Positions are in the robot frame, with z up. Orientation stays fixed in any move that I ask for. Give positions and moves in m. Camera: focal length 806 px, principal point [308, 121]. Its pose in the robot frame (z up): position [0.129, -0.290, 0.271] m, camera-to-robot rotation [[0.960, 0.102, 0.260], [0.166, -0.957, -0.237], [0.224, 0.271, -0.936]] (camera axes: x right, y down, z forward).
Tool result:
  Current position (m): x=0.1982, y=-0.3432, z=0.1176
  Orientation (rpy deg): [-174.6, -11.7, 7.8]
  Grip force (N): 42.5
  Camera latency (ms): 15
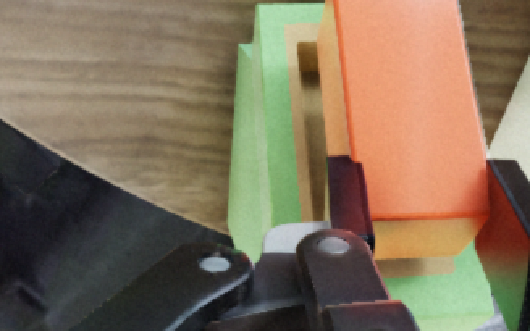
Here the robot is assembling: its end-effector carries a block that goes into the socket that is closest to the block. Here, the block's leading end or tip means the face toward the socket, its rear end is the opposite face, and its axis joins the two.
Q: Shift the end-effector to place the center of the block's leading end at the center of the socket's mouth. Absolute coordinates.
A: x=0.1960, y=-0.3454, z=0.1096
